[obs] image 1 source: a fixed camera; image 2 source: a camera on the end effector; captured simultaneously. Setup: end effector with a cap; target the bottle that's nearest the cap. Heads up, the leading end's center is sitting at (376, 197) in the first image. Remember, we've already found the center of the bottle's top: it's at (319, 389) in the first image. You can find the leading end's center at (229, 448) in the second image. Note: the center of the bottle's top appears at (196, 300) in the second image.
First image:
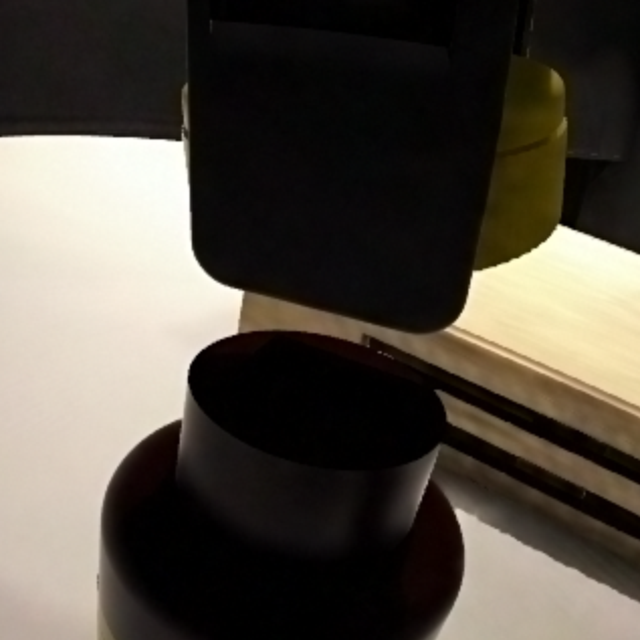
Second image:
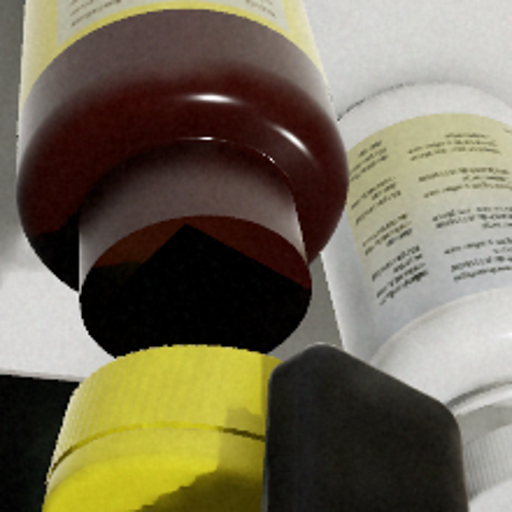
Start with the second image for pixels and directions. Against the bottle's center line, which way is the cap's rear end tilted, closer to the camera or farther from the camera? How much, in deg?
Farther, 2°
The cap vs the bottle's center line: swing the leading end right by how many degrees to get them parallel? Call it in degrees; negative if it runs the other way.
-15
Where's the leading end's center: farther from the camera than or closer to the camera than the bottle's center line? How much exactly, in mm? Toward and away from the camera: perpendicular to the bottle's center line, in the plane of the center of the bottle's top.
0.0 mm
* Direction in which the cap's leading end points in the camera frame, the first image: [0.11, 0.86, 0.50]
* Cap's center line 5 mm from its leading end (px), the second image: (222, 486)
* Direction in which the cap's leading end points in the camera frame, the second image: [0.17, -0.63, 0.76]
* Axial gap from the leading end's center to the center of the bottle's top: 24.1 mm
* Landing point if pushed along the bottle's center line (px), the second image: (209, 298)
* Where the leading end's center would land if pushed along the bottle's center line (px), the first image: (333, 388)
